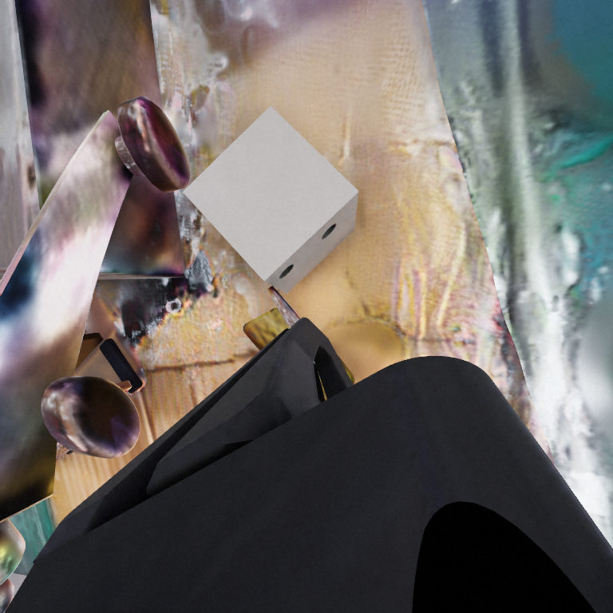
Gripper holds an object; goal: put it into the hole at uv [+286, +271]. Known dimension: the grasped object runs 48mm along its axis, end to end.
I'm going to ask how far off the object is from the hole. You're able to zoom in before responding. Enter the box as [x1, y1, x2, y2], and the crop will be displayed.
[210, 250, 320, 360]
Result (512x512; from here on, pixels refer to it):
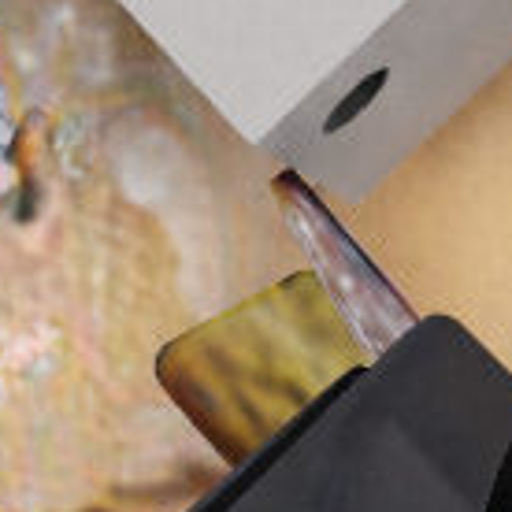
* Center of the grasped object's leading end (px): (277, 174)
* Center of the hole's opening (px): (356, 100)
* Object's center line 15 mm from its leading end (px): (385, 324)
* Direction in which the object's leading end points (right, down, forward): [-0.58, -0.81, -0.01]
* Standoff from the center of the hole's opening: 1.0 mm
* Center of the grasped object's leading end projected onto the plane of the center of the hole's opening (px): (268, 164)
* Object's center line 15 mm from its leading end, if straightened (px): (401, 310)
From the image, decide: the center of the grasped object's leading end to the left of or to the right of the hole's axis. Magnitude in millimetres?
Left, 8.9 mm
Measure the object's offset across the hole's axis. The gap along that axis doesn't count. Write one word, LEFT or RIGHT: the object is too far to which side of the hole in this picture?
LEFT
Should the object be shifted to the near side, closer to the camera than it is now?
No
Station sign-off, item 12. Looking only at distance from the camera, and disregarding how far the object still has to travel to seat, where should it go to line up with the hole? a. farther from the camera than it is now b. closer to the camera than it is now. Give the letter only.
a
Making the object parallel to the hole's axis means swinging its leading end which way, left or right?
Left
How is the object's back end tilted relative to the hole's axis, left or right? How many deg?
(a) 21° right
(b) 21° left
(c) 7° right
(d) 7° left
d
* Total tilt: 11°
